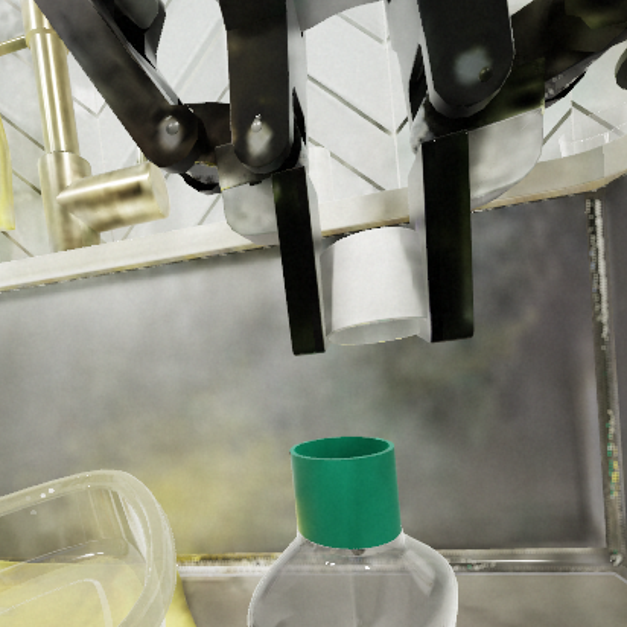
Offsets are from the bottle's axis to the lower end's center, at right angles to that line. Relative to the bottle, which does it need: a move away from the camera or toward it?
toward
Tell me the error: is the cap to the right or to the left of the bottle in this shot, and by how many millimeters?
To the right, 9.5 millimeters
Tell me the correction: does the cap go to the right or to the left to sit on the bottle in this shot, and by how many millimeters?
To the left, 9.5 millimeters
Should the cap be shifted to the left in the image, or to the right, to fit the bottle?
It should be shifted to the left.
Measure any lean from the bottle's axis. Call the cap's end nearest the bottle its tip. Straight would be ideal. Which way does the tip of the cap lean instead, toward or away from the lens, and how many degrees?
Toward the lens, 10°
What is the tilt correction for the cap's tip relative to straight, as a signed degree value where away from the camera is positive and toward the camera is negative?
+10°
